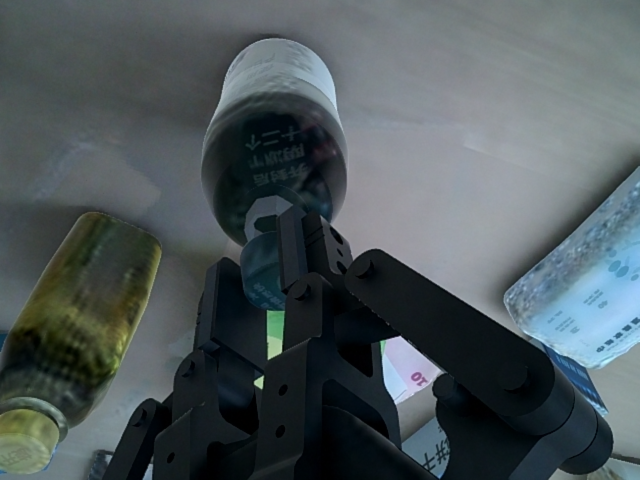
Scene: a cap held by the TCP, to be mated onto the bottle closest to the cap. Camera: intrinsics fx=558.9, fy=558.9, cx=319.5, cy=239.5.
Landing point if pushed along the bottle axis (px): (277, 227)
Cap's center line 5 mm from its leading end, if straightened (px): (276, 265)
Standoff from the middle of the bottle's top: 18.5 mm

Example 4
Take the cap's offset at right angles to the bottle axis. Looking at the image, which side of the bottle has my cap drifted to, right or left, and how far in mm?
Right, 2.1 mm

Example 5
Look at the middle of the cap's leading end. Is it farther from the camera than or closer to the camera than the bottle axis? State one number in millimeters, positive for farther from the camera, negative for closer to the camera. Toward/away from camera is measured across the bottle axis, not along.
-2.9

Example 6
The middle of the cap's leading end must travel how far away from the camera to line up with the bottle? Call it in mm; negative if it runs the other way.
+2.9
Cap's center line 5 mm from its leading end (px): (278, 266)
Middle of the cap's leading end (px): (276, 256)

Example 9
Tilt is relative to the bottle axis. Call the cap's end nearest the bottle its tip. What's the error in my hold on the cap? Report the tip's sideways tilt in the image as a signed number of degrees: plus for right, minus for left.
-8°

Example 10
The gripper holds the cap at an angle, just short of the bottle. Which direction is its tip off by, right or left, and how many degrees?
Left, 8 degrees

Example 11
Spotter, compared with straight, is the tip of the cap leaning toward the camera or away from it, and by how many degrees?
Toward the camera, 8°

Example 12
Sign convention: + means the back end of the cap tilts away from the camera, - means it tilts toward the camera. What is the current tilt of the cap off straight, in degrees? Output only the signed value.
+8
